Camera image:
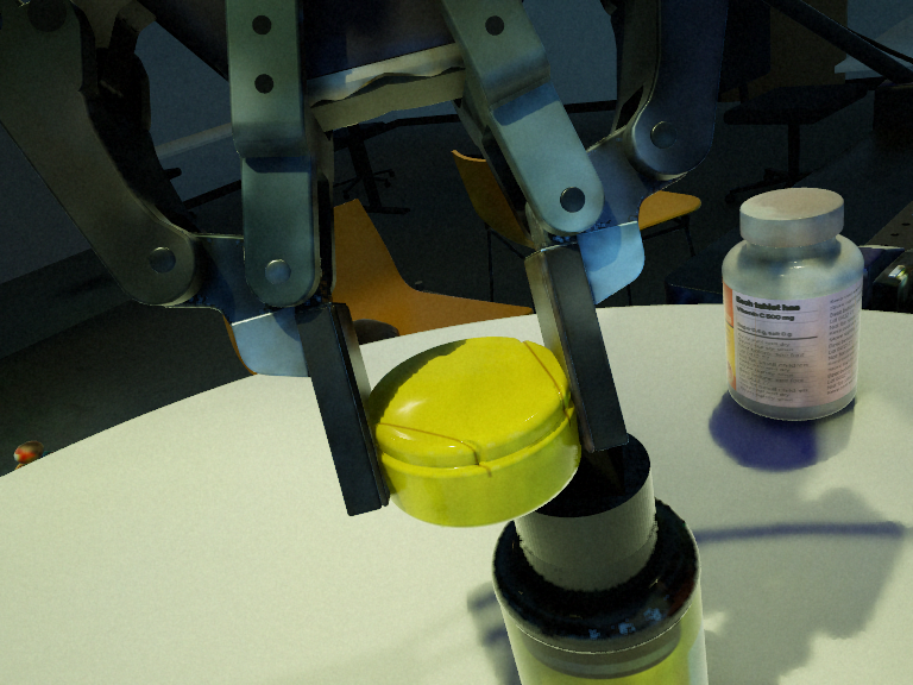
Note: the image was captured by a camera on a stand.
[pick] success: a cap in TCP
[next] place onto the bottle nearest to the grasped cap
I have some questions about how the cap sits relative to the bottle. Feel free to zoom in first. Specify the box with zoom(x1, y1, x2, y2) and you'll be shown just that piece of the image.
zoom(180, 185, 680, 685)
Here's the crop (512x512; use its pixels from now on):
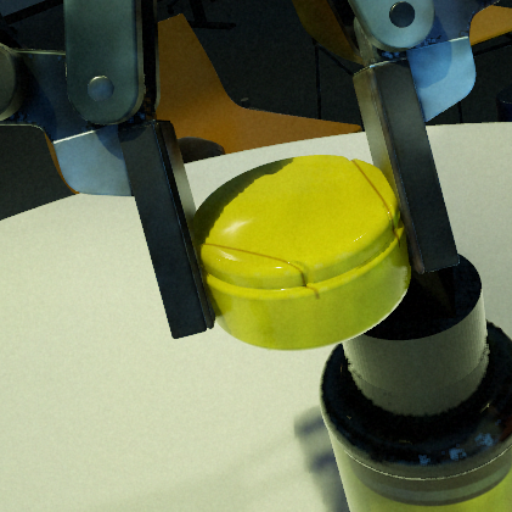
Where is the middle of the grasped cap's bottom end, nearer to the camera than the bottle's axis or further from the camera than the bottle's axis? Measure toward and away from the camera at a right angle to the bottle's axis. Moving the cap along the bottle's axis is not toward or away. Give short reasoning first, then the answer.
Lower end at x=308, y=277, bottle at x=404, y=287
Gap along the axis ≈ 17.2 mm
Pushed straight on, it lands at x=325, y=343
Its miss has a component of 39.8 px nearer to the camera
Scale that way ≈ 3.14 px/mm
Offset = 39.8 / 3.14 = 12.7 mm
Final answer: nearer
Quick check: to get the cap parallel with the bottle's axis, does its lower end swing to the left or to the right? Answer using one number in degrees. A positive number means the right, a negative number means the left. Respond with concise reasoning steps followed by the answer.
Lower end at x=308, y=277
10 mm back along its center line: x=298, y=235
If it were straight, that would be at x=297, y=235
The difference has a component of 0.9 px to the right
At about 5.3 px/mm, that's 0.9 / 5.3 = 0.2 mm
Its upper end leans asin(0.2 / 10) = 1° that way, so its lower end points to the left
Final answer: 1
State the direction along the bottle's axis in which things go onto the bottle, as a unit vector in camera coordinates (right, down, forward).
[0.22, 0.86, 0.45]
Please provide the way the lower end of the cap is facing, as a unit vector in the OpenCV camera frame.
[0.20, 0.87, 0.46]
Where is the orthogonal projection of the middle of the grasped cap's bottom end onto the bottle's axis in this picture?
x=393, y=223
